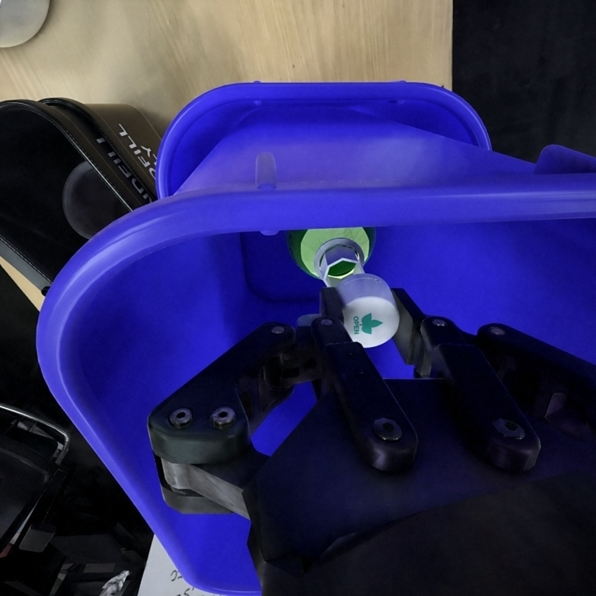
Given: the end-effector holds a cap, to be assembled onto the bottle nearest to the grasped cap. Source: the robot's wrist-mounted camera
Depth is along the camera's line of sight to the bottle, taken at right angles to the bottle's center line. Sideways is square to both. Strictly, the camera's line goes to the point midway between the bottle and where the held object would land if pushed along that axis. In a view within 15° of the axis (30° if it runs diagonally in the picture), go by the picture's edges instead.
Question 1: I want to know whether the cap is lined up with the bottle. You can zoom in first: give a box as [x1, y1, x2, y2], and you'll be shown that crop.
[310, 230, 430, 350]
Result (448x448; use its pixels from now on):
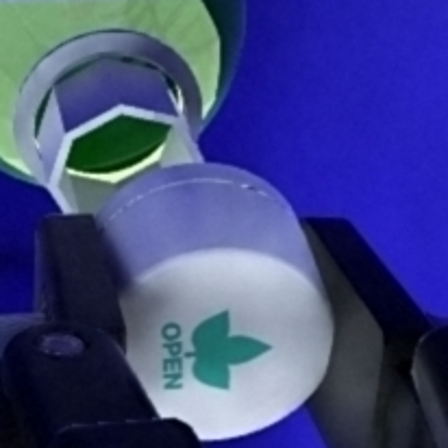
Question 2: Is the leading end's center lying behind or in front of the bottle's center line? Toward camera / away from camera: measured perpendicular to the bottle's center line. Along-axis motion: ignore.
In front
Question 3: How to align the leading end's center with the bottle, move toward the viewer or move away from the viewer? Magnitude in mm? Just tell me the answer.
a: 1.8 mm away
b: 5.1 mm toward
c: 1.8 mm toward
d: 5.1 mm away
a
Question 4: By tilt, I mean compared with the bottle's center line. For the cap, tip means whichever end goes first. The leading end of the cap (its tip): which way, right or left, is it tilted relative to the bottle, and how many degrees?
Right, 3°
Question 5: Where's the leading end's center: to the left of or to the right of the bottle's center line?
Right
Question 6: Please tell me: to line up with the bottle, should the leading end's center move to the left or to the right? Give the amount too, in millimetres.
Left, 4.9 mm
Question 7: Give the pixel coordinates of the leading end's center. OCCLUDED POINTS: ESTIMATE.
(190, 257)
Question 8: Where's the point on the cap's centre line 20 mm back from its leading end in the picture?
(213, 348)
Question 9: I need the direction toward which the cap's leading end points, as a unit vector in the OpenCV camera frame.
[0.02, -0.56, 0.83]
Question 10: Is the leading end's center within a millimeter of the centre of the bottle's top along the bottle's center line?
No
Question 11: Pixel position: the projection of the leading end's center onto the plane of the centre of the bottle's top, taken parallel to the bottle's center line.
(152, 156)
